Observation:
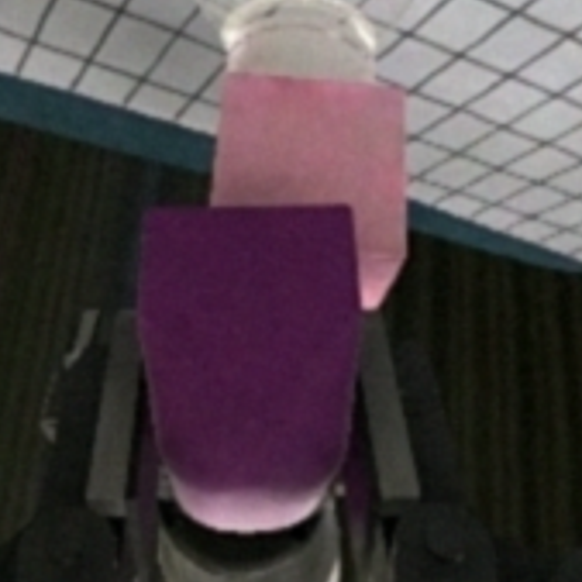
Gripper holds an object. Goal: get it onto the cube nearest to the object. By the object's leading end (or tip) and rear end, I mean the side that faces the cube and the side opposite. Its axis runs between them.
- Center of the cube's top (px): (296, 286)
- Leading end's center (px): (248, 289)
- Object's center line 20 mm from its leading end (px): (250, 401)
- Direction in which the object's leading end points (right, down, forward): [0.00, -0.88, 0.48]
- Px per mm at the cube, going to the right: 5.4
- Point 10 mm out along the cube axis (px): (292, 338)
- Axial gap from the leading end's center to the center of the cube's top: 4 mm
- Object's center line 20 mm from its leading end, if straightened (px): (236, 402)
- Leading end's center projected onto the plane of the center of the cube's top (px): (250, 267)

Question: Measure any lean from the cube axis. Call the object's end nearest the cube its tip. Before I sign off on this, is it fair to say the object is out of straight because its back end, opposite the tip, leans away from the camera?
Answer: No

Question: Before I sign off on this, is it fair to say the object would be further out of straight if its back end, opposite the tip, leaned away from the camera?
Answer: No

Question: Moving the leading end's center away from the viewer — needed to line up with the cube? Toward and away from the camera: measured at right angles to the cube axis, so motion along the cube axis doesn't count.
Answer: Yes

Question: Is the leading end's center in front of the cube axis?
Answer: Yes

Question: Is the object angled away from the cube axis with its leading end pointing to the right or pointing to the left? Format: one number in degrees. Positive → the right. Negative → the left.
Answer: -7

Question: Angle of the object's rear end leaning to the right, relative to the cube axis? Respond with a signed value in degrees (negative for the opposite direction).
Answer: 7

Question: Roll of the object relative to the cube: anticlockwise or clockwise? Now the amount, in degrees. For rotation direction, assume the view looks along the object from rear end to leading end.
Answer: Anticlockwise, 1 deg

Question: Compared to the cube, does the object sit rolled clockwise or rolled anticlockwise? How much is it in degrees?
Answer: Anticlockwise, 1 deg
